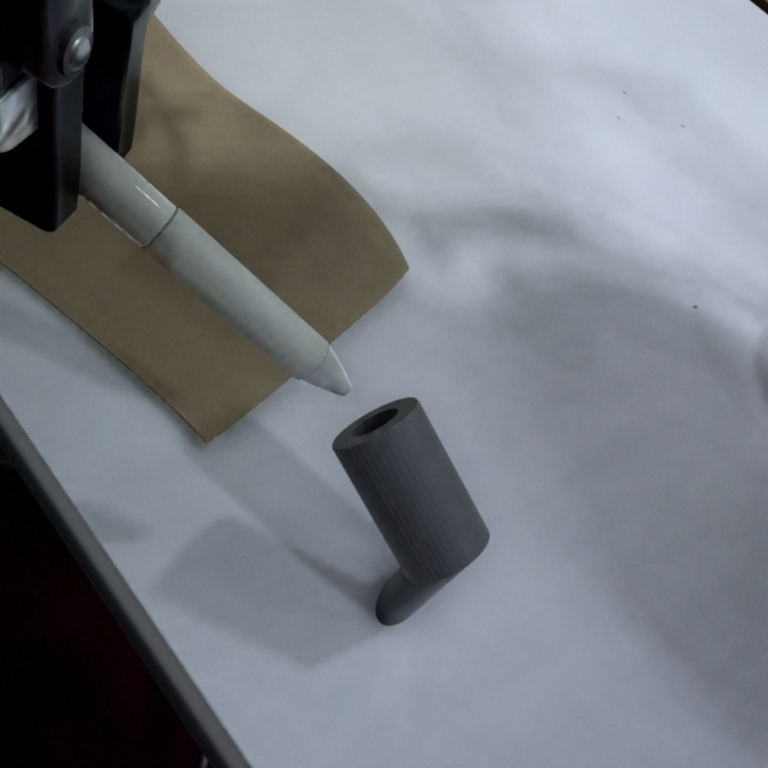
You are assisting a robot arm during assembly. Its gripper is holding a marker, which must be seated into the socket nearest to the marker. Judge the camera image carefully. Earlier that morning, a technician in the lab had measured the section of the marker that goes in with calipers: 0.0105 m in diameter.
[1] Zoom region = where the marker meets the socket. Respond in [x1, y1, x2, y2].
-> [220, 210, 550, 540]
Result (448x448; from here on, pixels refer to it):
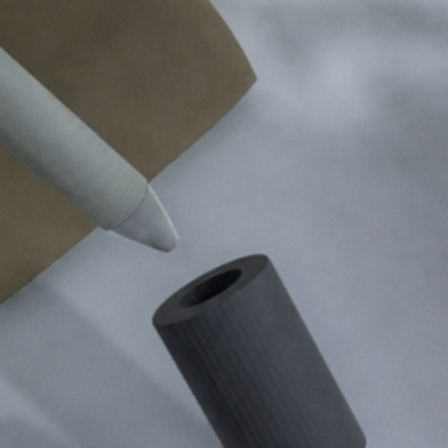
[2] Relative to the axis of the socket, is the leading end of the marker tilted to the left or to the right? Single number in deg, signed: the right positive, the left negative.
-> 18
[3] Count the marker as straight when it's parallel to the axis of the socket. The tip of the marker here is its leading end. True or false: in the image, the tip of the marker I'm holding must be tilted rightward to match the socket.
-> False
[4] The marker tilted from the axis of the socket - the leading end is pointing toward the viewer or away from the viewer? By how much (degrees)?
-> 16° away
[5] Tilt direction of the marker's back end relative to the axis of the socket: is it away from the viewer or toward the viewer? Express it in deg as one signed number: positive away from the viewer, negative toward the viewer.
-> -16
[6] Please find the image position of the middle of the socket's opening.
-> (209, 288)
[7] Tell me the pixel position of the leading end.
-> (171, 245)
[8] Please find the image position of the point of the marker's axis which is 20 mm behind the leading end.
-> (83, 168)
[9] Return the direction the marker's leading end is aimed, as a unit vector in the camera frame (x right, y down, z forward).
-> [0.66, 0.60, 0.46]
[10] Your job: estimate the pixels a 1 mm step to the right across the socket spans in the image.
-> 6.0
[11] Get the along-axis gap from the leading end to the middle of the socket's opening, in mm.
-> 9.7
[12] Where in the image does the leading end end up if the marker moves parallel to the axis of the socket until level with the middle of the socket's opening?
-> (200, 295)
